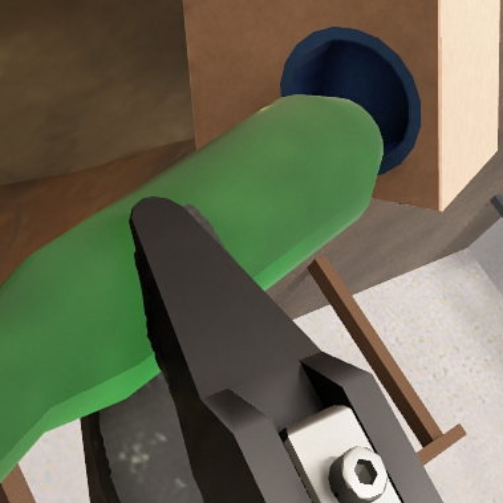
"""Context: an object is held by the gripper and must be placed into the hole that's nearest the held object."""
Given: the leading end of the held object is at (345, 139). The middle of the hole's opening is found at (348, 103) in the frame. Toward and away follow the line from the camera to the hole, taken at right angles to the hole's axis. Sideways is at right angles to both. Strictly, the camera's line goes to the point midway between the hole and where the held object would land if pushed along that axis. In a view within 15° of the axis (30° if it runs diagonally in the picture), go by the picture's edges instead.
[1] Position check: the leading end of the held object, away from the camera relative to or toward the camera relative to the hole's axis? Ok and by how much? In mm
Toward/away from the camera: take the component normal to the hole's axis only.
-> toward, 4.2 mm
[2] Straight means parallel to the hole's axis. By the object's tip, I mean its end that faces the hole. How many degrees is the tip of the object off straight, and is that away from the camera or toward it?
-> 6°, toward the camera
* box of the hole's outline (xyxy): [290, 39, 408, 166]
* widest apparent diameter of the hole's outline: 132 px
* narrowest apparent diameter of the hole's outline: 110 px
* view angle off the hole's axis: 33 degrees
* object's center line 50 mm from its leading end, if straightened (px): (180, 263)
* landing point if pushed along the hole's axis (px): (378, 114)
